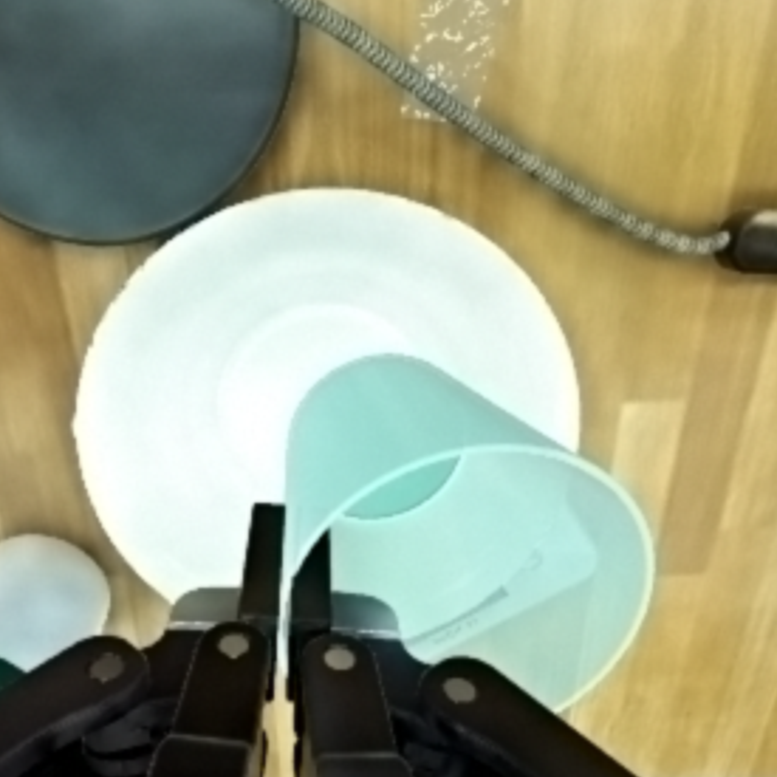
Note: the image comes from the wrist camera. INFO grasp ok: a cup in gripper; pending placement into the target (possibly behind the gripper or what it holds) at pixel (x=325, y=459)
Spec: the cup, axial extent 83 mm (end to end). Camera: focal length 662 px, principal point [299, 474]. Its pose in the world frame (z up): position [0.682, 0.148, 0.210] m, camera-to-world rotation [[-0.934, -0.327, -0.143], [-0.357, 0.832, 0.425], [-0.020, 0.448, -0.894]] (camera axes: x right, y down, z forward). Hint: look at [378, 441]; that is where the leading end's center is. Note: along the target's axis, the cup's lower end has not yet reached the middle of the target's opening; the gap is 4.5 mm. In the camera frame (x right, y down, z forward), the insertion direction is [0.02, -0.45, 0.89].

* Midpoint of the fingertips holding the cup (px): [288, 547]
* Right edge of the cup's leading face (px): [468, 425]
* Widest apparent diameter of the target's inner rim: 486 px
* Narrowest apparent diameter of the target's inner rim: 443 px
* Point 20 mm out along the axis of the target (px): [326, 488]
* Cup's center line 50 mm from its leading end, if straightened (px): [395, 525]

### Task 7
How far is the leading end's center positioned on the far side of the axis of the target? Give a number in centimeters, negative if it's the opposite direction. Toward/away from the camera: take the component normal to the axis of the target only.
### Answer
-0.58

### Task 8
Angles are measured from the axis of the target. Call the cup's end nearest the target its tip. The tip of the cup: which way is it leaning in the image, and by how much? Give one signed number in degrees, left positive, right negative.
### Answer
8°

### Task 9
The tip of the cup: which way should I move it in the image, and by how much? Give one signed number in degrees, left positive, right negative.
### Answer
-8°

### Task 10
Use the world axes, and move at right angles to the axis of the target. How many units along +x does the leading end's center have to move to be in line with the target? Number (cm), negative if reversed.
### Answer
1.20

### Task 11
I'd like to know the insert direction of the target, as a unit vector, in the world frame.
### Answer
[0.00, 0.00, -1.00]

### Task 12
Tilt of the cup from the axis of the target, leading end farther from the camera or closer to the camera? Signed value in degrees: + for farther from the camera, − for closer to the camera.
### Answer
-3

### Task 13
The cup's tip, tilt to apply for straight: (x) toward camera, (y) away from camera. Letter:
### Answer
y

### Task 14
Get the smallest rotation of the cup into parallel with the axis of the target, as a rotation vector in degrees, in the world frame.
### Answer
[-1, 8, 0]
